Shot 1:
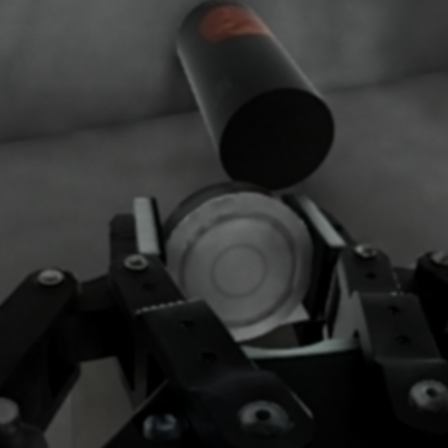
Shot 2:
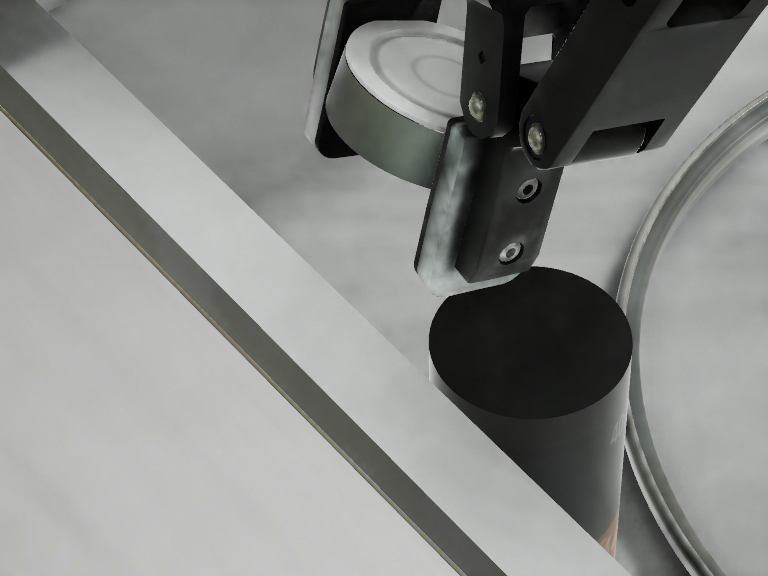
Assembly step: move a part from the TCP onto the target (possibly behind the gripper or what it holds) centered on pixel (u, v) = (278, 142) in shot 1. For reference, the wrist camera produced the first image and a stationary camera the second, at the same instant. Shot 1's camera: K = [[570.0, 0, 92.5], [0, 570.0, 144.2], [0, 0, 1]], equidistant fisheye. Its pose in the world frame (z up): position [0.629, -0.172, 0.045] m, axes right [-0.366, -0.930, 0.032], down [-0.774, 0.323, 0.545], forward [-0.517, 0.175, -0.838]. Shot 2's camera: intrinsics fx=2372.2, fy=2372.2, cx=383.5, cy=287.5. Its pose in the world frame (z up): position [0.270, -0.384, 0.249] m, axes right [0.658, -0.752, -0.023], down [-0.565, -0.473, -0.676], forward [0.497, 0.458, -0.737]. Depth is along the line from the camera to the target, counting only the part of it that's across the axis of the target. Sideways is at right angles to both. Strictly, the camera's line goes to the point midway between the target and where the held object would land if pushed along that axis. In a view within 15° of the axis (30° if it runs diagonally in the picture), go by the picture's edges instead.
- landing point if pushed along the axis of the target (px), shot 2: (429, 276)
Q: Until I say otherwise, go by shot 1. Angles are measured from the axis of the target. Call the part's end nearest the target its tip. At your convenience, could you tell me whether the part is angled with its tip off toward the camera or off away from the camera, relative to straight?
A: Away
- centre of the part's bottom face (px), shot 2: (427, 133)
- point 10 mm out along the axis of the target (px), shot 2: (531, 306)
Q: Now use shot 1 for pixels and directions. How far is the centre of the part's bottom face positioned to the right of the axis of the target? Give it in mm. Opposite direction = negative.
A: -26.2
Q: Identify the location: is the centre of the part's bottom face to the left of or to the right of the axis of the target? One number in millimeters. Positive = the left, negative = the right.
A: 26.2
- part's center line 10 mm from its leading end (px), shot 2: (444, 89)
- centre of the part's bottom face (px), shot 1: (228, 253)
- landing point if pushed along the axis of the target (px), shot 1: (202, 168)
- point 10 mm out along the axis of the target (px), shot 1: (287, 160)
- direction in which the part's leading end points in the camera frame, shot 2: [-0.31, 0.79, 0.53]
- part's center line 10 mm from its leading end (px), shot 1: (236, 267)
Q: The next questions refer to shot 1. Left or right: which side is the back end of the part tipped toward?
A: Right
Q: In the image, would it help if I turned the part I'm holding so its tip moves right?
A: Yes
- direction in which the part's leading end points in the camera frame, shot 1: [0.01, -0.17, 0.99]
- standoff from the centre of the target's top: 39.9 mm
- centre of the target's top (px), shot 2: (530, 340)
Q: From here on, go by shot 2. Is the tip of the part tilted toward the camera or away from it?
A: toward
